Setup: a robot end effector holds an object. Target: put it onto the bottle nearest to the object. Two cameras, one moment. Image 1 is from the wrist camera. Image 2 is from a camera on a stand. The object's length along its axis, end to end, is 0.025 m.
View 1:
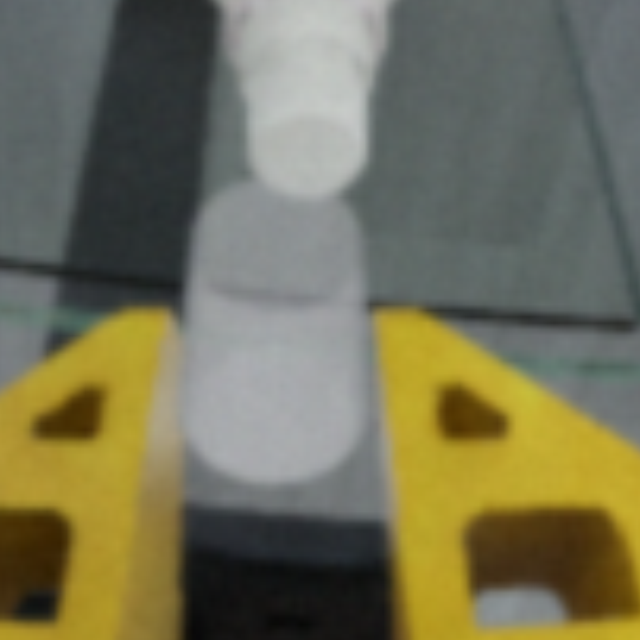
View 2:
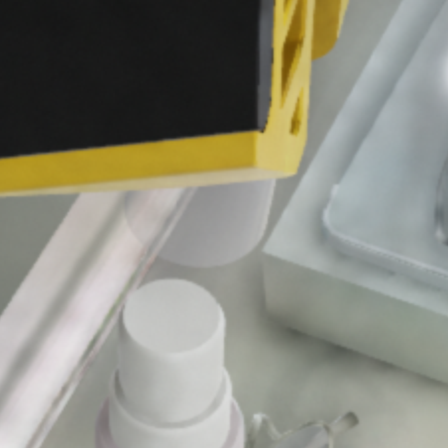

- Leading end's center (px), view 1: (277, 246)
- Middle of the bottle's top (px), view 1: (306, 157)
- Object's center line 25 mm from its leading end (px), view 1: (271, 425)
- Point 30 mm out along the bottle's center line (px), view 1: (304, 366)
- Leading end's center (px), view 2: (195, 211)
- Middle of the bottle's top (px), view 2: (171, 314)
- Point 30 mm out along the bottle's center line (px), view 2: (177, 137)
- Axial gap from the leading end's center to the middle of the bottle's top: 15.8 mm
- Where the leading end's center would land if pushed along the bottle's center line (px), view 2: (191, 301)
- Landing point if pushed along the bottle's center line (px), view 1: (280, 144)
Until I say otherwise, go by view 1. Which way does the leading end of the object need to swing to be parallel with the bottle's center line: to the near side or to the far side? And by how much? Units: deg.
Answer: Near side, 5.8°
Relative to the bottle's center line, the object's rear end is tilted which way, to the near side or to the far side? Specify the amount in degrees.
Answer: Near side, 5.8°
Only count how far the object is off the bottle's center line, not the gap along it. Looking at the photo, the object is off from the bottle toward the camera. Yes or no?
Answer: Yes
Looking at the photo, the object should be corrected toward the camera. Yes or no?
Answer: No
